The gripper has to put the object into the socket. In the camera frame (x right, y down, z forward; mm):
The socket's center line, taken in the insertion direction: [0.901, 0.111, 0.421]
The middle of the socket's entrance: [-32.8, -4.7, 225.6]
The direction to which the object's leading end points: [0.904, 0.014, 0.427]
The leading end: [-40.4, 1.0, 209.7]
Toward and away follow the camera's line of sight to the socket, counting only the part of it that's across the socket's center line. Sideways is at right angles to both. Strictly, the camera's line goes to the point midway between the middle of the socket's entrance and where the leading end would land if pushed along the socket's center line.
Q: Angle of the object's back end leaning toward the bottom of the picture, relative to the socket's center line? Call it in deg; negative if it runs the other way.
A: 6
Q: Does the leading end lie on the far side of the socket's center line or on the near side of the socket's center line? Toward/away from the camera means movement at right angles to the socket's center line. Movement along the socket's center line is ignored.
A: near side
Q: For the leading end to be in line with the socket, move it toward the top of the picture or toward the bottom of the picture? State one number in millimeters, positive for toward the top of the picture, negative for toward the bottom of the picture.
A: 7
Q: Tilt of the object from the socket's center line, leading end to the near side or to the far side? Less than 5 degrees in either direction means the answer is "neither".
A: neither
